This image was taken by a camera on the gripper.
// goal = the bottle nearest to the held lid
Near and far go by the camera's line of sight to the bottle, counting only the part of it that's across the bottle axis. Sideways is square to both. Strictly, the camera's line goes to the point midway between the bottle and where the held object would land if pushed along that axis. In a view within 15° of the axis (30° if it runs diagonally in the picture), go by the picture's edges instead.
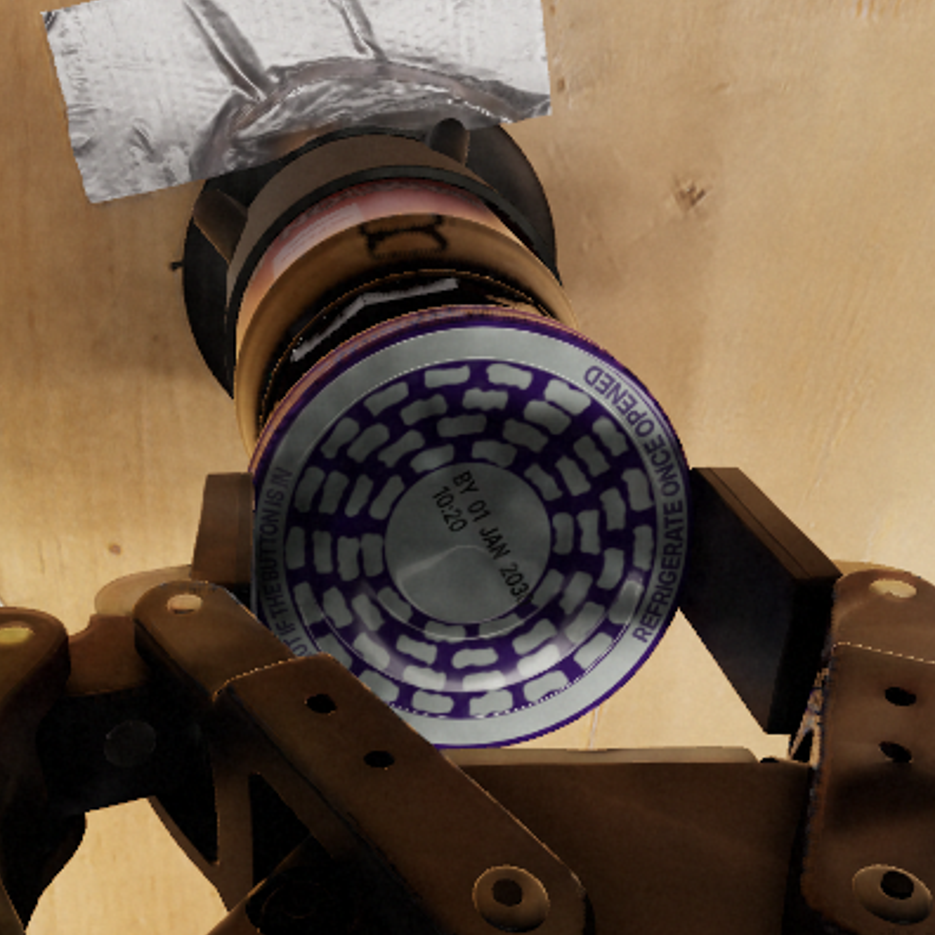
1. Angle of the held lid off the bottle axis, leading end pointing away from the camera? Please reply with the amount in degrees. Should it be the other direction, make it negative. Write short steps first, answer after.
If it were straight, the held lid would be seen about 28° from end-on
It's seen about 19° from end-on
Its tail end leans 28 - 19 = 9° toward the camera, so its leading end points away from the camera
So: 9

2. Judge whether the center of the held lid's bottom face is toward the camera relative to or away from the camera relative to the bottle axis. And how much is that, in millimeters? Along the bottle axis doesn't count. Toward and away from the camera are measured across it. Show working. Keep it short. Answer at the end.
Leading end at [459, 530], bottle at [433, 456]
Gap along the axis ≈ 33.2 mm
Pushed straight on, it lands at [431, 449]
Its miss has a component of 7.9 px toward the camera
Scale that way ≈ 5.14 px/mm
Offset = 7.9 / 5.14 = 1.5 mm
So: toward, 1.5 mm

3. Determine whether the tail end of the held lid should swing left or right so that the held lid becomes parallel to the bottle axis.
left
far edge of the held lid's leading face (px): [527, 719]
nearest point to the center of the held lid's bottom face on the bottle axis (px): [461, 539]
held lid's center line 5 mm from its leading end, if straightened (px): [464, 545]
